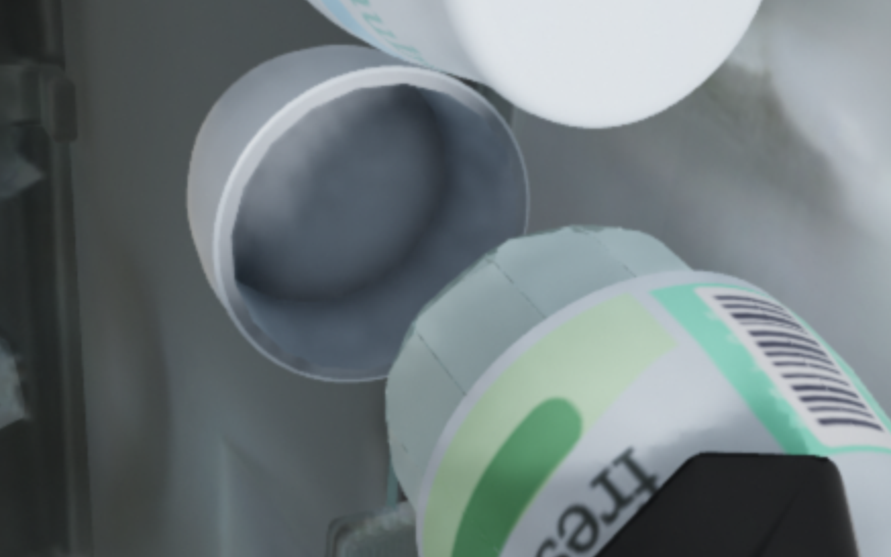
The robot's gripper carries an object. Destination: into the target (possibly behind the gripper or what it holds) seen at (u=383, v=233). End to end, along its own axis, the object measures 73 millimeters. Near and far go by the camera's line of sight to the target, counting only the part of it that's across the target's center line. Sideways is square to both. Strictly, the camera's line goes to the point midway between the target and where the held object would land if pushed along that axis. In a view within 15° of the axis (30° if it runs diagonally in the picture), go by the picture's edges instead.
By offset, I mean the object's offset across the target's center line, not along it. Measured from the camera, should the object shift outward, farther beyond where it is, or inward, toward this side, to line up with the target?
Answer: Outward

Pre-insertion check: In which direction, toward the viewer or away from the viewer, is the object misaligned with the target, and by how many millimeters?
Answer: Toward the viewer, 2 mm

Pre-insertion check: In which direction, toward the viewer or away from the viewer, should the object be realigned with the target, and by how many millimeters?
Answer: Away from the viewer, 2 mm

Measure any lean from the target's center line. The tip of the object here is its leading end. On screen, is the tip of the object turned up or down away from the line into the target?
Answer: up

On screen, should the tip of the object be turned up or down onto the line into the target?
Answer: down

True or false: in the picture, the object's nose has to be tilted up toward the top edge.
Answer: False
